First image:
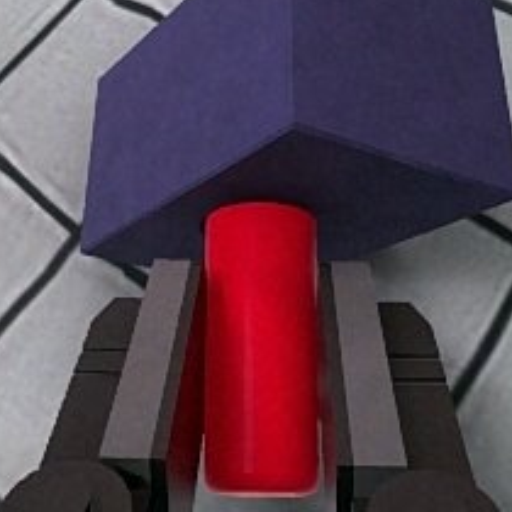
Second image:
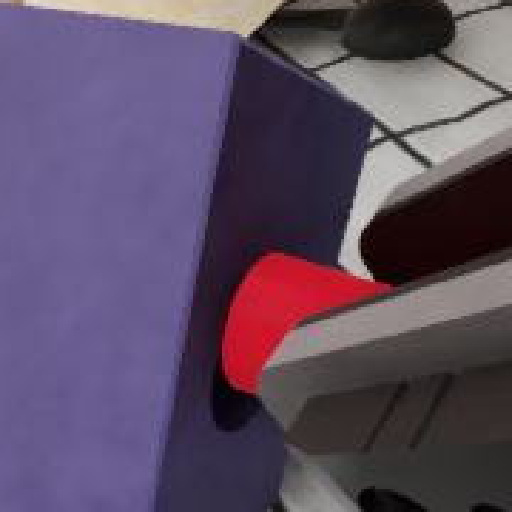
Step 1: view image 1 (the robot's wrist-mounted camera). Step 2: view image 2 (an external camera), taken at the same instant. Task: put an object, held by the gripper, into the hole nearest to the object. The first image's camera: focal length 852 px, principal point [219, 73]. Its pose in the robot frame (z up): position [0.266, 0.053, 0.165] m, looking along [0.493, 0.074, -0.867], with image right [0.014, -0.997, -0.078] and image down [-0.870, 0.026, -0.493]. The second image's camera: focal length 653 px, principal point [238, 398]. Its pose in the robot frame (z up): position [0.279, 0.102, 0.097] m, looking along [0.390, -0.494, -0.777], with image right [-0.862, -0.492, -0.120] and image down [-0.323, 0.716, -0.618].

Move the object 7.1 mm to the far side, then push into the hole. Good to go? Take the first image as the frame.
Yes. It's already straight, so go ahead.
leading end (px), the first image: [260, 221]
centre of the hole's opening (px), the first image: [259, 228]
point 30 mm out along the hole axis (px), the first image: [259, 434]
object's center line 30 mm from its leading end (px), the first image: [261, 438]
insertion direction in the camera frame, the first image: [0.03, -0.87, 0.49]
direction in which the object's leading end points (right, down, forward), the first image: [0.02, -0.87, 0.49]
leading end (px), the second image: [258, 321]
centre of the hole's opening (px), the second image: [253, 360]
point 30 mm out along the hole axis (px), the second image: [495, 447]
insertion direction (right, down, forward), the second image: [-0.86, -0.33, 0.40]
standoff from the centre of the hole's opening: 1.3 mm
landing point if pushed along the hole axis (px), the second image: [248, 318]
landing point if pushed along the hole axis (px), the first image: [260, 213]
